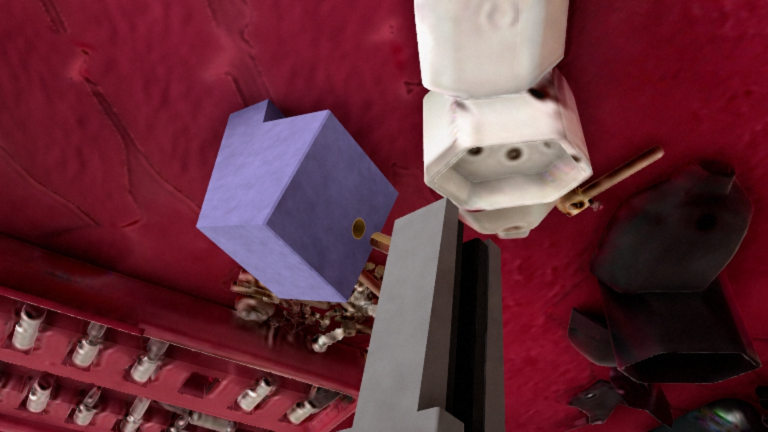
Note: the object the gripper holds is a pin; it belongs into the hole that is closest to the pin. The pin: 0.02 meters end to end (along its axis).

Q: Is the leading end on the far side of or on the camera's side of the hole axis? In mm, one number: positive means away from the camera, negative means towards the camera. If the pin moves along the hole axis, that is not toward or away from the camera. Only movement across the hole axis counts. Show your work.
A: Leading end at (374, 238), hole at (358, 228)
Gap along the axis ≈ 6.9 mm
Pushed straight in, it lands at (352, 239)
Its miss has a component of 6.6 px towards the camera
Scale that way ≈ 2.87 px/mm
Offset = 6.6 / 2.87 = 2.3 mm
Answer: -2.3

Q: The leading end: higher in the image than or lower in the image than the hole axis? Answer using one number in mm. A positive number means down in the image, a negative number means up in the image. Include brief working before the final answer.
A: Leading end at (374, 238), hole at (358, 228)
Gap along the axis ≈ 6.9 mm
Pushed straight in, it lands at (352, 239)
Its miss has a component of 10.4 px down in the image
Scale that way ≈ 4.18 px/mm
Offset = 10.4 / 4.18 = 2.5 mm
Answer: 2.5

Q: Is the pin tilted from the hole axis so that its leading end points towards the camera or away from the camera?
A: Away

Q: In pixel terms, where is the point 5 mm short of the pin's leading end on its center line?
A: (386, 244)

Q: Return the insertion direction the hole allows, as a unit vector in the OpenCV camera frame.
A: [-0.75, 0.04, 0.65]

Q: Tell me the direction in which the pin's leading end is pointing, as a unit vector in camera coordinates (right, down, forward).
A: [-0.57, -0.24, 0.79]
